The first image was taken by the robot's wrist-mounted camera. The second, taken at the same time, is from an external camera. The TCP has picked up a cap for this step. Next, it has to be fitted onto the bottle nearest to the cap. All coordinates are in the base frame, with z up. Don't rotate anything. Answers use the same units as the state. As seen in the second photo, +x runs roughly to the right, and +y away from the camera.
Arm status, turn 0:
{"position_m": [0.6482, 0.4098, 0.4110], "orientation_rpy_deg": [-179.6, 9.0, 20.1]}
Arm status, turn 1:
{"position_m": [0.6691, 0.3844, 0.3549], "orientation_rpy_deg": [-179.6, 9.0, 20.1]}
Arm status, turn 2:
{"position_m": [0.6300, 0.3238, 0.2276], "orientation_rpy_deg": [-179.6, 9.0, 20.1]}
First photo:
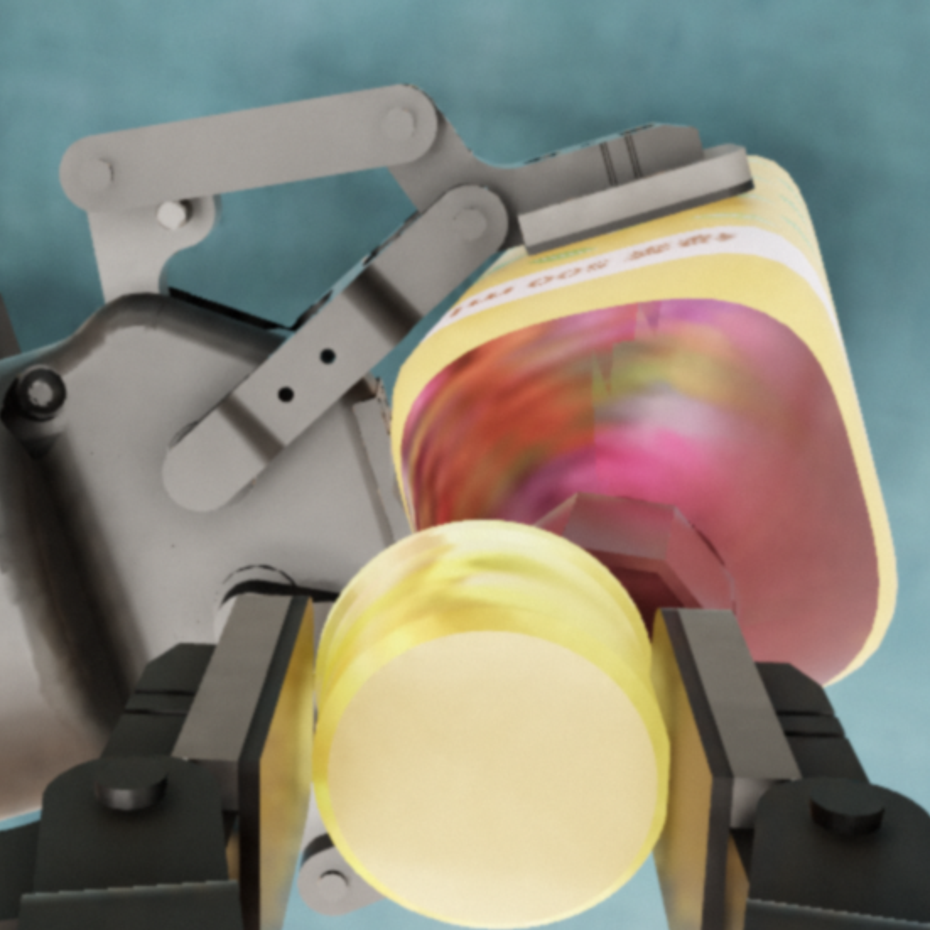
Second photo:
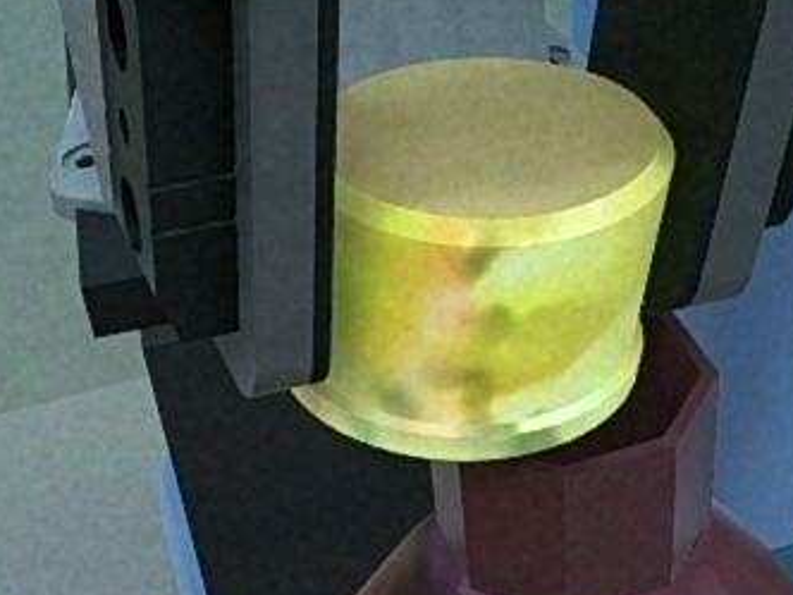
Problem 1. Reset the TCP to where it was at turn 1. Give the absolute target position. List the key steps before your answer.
Now at [0.6300, 0.3238, 0.2276]
Move by [0.0391, 0.0606, 0.1273]
x: 0.6300 + 0.0391 = 0.6691
y: 0.3238 + 0.0606 = 0.3844
z: 0.2276 + 0.1273 = 0.3549
Answer: [0.6691, 0.3844, 0.3549]

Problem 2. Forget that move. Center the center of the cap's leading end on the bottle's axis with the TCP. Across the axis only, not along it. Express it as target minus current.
[0.0103, 0.0025, 0.0000]

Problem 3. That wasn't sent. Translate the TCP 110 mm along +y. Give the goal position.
[0.6300, 0.4338, 0.2276]
